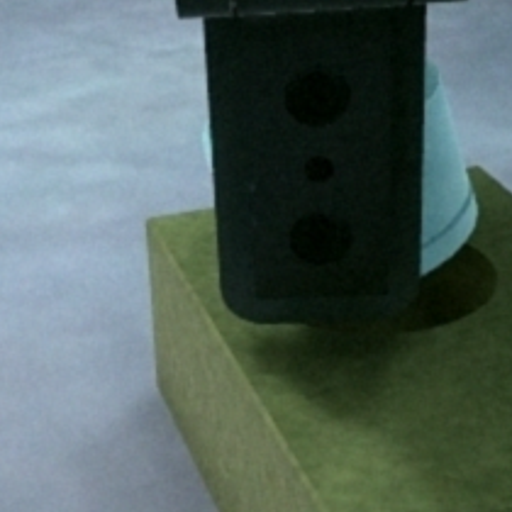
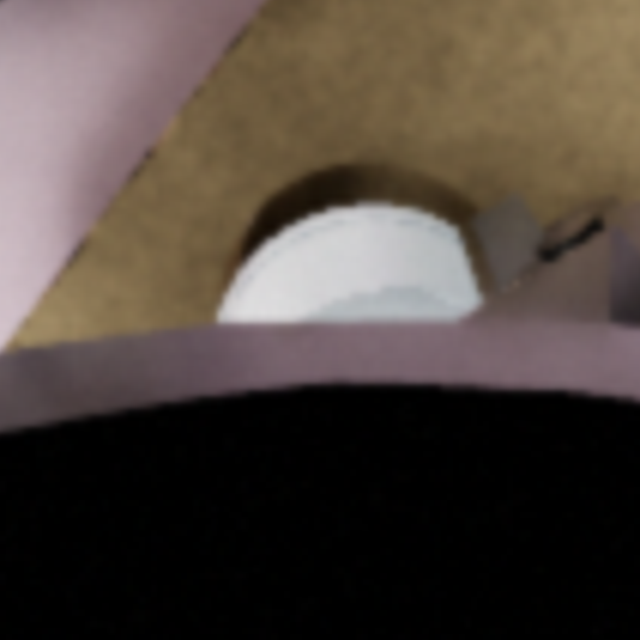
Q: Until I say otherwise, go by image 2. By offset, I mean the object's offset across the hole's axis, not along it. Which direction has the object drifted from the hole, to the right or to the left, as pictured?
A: It has drifted to the right.
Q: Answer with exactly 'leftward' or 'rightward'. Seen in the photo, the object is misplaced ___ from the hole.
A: rightward
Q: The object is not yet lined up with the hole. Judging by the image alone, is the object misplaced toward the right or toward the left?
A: Toward the right
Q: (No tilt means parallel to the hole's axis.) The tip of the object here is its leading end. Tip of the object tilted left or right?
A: Left
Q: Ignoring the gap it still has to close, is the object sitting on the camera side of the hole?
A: No
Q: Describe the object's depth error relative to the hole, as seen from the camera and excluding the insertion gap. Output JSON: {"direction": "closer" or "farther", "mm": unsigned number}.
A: {"direction": "farther", "mm": 2.1}
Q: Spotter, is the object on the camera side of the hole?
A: No
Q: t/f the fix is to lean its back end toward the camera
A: true
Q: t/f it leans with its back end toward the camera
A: false
